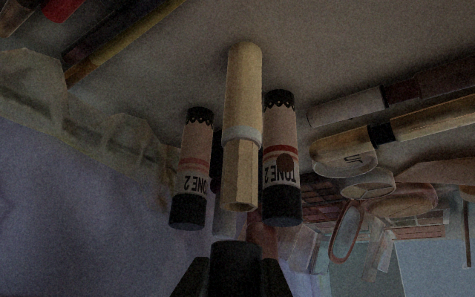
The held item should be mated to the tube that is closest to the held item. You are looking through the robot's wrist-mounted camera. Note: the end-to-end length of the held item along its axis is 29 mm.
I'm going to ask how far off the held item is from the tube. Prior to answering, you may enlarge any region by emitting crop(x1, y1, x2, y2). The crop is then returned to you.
crop(160, 167, 290, 297)
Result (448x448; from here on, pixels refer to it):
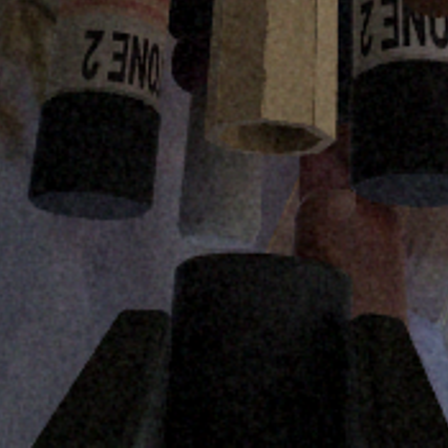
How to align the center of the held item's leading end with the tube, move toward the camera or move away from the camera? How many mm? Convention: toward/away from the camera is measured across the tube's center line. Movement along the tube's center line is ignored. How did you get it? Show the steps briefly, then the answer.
Leading end at (263,269), tube at (270,139)
Gap along the axis ≈ 13.0 mm
Pushed straight on, it lands at (269,148)
Its miss has a component of 9.6 px away from the camera
Scale that way ≈ 2.65 px/mm
Offset = 9.6 / 2.65 = 3.6 mm
Answer: toward, 3.6 mm
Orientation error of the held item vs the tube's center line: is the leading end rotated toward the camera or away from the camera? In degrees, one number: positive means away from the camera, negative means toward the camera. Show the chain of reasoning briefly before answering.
If it were straight, the held item would be seen about 80° from end-on
It's seen about 80° from end-on
Its rear end leans 80 - 80 = 0°
Answer: 0
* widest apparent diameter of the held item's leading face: 176 px
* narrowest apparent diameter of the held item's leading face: 34 px
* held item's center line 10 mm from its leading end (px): (257,373)
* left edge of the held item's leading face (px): (175,264)
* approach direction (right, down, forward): [0.04, -0.88, 0.47]
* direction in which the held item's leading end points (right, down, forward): [0.06, -0.87, 0.48]
